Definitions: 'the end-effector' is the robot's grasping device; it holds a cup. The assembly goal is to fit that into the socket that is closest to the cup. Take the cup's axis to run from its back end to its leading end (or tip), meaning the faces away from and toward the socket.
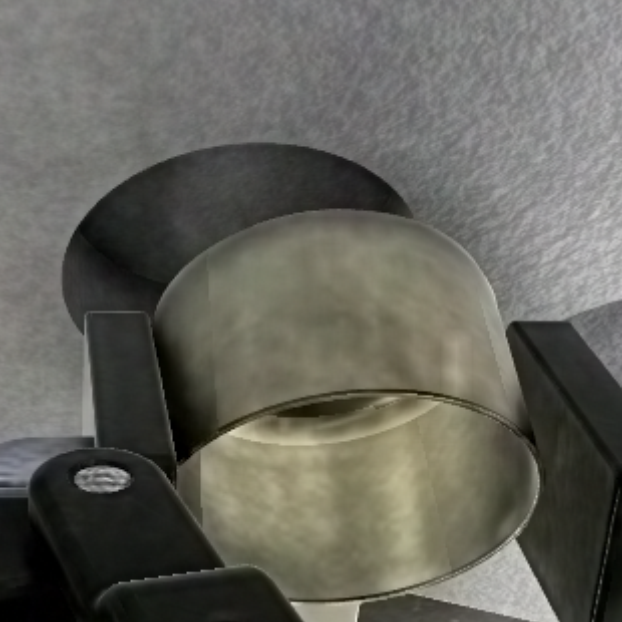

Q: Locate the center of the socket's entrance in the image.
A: [241, 277]
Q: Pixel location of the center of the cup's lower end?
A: [316, 310]
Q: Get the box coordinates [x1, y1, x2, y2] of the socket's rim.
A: [61, 143, 421, 388]
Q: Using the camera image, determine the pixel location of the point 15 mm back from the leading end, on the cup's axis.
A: [331, 414]
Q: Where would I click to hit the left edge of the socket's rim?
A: [64, 302]
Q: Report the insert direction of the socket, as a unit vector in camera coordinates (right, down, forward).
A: [-0.04, -0.80, 0.60]
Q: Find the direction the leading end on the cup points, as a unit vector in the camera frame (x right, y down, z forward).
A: [-0.04, -0.80, 0.59]
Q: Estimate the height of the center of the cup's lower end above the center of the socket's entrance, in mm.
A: 3 mm
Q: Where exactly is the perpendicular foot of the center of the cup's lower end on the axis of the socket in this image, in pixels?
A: [243, 299]
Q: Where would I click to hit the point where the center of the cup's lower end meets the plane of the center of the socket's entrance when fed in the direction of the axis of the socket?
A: [313, 289]
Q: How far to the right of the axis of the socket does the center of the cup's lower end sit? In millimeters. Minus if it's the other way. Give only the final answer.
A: 8
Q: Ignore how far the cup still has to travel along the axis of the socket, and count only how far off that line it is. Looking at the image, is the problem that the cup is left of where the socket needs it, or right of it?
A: It's right of it.
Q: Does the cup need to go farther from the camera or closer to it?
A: Closer to the camera, by 4 mm.
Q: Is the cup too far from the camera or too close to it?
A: Too far from the camera, by 4 mm.
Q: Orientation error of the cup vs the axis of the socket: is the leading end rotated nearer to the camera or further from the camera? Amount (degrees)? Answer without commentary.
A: Nearer, 0.8°
